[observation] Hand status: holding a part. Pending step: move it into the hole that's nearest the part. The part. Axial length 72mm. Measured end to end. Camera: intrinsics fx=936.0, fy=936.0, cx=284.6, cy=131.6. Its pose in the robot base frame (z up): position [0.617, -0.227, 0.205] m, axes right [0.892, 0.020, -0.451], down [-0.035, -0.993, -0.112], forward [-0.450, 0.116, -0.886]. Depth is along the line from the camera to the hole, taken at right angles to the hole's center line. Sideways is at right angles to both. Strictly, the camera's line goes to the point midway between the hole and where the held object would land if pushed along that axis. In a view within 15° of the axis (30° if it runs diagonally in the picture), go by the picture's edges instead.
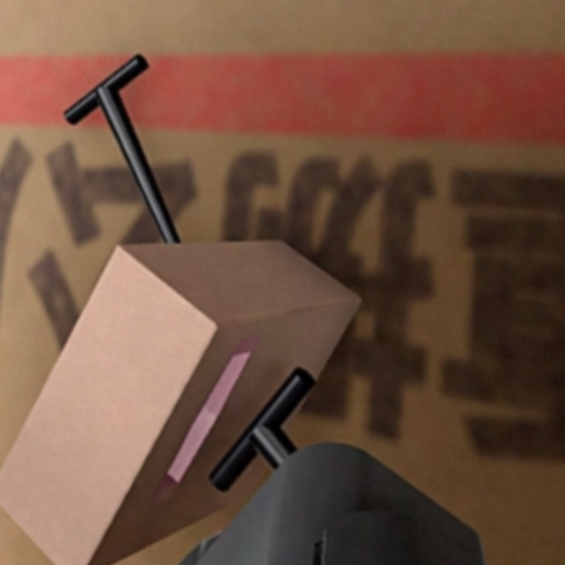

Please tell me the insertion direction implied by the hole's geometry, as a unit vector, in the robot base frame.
[-0.85, 0.52, 0.00]

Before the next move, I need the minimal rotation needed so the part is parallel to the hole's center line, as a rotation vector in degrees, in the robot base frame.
[2, 4, 9]

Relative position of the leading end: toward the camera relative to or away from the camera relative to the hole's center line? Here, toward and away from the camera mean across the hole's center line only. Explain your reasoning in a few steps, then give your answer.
Leading end at (253,420), hole at (204,421)
Gap along the axis ≈ 6.0 mm
Pushed straight in, it lands at (230,400)
Its miss has a component of 7.4 px away from the camera
Scale that way ≈ 1.8 px/mm
Offset = 7.4 / 1.8 = 4.1 mm
Final answer: Away

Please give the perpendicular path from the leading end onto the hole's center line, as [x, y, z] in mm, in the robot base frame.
[-1.8, -3.0, 6.3]

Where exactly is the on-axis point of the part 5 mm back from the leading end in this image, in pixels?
(270,440)

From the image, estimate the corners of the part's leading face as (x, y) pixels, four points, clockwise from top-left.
(291,367), (302,365), (218,469), (205,473)

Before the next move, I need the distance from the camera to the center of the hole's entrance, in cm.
18.3 cm

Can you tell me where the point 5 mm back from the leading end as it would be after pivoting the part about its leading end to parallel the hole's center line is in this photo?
(273,437)
